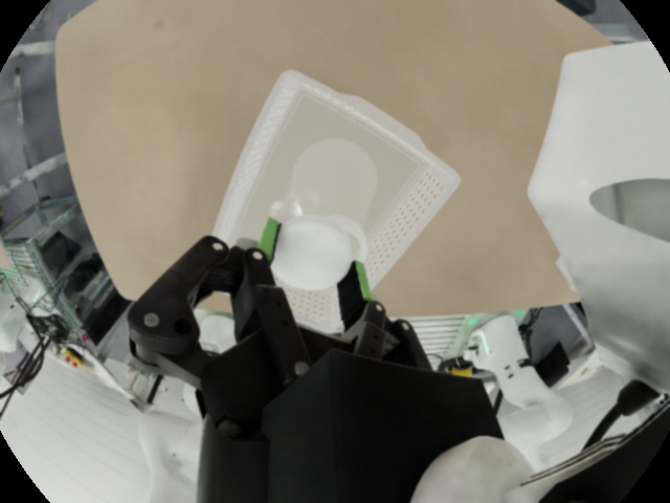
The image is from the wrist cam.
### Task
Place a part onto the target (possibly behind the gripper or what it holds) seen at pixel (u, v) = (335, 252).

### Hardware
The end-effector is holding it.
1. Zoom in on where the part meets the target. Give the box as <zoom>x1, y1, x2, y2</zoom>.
<zoom>220, 140, 410, 330</zoom>
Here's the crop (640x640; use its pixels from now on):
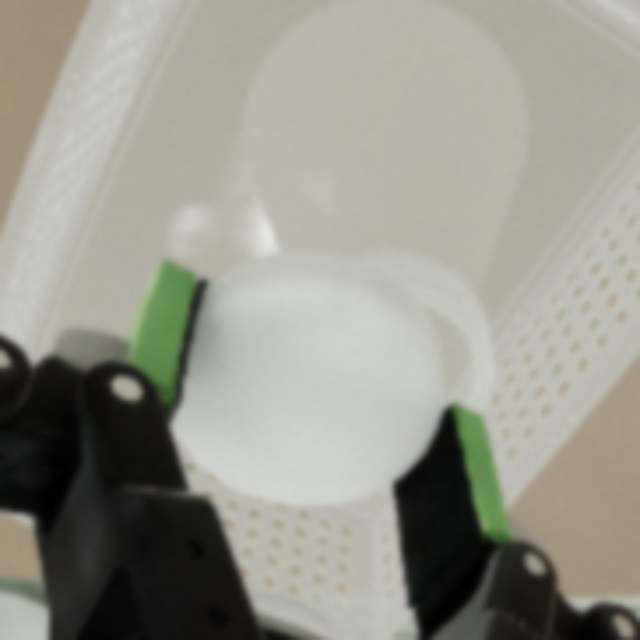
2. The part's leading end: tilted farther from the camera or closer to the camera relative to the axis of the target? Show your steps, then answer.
If it were straight, the part would be seen about 34° from end-on
It's seen about 37° from end-on
Its tail end leans 37 - 34 = 3° farther from the camera, so its leading end points closer to the camera
Final answer: Closer
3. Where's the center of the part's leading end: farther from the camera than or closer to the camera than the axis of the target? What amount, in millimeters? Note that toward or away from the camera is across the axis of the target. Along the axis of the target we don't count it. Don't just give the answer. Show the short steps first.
Leading end at (306, 365), target at (387, 379)
Gap along the axis ≈ 6.7 mm
Pushed straight on, it lands at (309, 347)
Its miss has a component of 26.8 px closer to the camera
Scale that way ≈ 4.07 px/mm
Offset = 26.8 / 4.07 = 6.6 mm
Final answer: Closer, 6.6 mm
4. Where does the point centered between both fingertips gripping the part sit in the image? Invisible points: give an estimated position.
(303, 372)
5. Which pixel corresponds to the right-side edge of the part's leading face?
(439, 371)
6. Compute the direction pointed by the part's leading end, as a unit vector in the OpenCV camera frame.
[-0.03, -0.60, 0.80]
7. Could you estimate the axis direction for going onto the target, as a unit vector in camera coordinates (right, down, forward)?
[0.00, -0.56, 0.83]
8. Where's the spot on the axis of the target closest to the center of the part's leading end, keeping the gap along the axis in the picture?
(387, 398)
